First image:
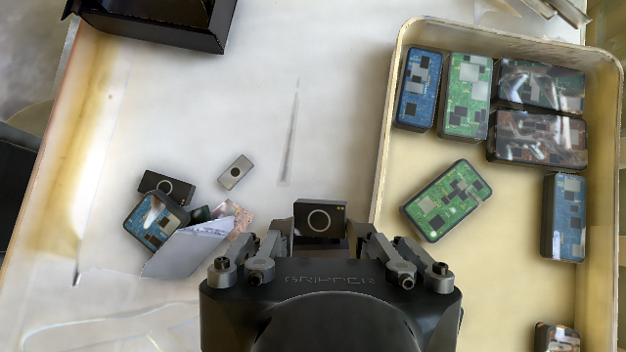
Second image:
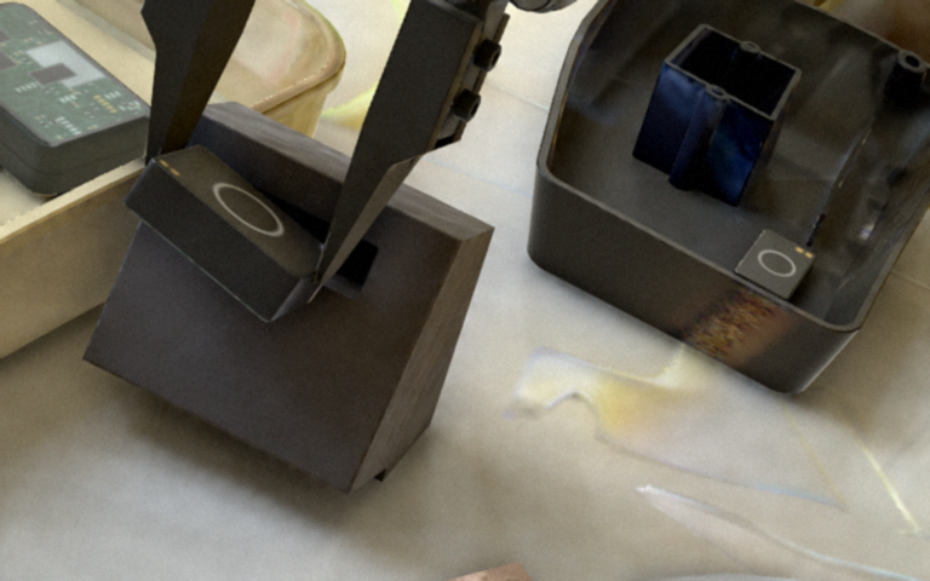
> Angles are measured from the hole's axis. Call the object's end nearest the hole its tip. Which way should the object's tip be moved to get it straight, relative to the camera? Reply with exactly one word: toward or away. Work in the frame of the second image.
away

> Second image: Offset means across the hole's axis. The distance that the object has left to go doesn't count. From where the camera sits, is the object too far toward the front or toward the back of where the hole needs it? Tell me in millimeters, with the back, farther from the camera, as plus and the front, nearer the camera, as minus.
+3 mm

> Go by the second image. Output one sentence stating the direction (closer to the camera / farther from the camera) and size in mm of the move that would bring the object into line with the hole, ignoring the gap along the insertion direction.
Move it 3 mm closer to the camera.

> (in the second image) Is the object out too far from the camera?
Yes

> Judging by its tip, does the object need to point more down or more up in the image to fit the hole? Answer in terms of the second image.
down

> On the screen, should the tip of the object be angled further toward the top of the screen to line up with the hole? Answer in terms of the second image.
No

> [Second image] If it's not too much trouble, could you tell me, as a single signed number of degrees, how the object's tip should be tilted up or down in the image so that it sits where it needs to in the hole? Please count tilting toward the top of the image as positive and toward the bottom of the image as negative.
-2.3°

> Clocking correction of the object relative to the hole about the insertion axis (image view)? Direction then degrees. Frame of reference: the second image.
CCW 13.1 deg

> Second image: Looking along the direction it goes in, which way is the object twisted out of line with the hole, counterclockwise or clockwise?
It's twisted 13.1° clockwise out of line.

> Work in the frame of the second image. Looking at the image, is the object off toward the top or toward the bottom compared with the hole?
It's off toward the top of the image.

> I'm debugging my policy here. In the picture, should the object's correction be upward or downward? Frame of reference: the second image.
Downward

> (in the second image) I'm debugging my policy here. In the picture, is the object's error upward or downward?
Upward

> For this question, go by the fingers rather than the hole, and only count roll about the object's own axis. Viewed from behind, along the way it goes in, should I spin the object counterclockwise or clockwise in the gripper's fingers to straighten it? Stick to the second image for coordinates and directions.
counterclockwise

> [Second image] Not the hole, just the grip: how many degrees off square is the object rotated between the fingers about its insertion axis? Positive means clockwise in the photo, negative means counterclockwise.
12.8°

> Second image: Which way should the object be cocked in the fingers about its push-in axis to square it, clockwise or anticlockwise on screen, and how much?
anticlockwise, 12.8°
